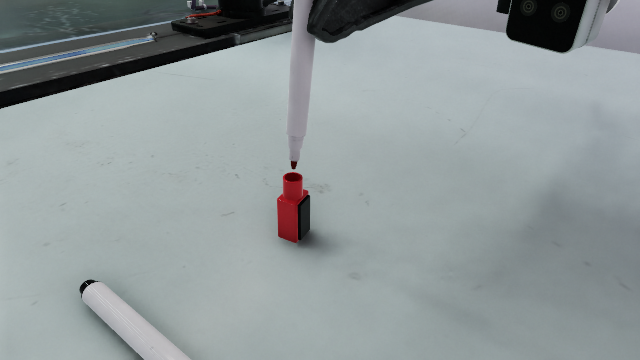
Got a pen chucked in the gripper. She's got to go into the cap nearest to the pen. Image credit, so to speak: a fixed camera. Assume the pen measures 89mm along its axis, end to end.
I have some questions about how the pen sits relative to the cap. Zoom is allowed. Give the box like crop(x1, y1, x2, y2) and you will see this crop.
crop(240, 110, 340, 210)
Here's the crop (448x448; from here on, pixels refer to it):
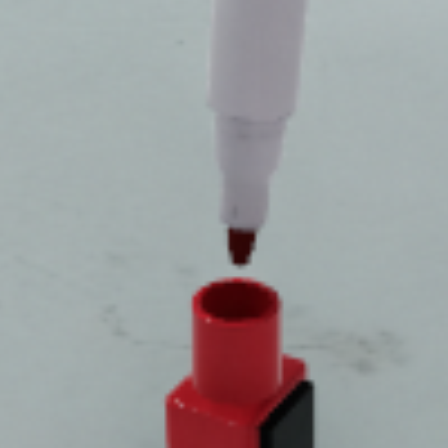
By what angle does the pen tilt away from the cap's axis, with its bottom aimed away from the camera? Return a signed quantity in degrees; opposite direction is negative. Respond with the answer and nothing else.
-2
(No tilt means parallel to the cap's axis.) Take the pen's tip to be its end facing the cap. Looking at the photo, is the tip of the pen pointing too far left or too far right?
It's pointing too far left.
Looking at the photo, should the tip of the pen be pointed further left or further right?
It should be pointed further right.
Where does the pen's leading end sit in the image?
(239, 264)
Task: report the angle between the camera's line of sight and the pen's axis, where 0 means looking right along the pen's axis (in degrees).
60 degrees
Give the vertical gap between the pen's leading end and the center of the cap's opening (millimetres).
2.7 mm
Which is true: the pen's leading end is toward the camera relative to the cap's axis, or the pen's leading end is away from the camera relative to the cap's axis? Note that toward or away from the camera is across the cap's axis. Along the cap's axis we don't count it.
Away
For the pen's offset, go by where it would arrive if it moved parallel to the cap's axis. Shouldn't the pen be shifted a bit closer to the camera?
Yes
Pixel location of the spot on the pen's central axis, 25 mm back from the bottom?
(257, 38)
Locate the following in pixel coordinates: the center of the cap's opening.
(235, 301)
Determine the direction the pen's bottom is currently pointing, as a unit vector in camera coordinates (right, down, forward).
[-0.10, 0.85, 0.52]
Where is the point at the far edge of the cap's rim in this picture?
(235, 281)
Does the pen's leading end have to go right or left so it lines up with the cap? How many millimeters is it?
Left, 0.4 mm
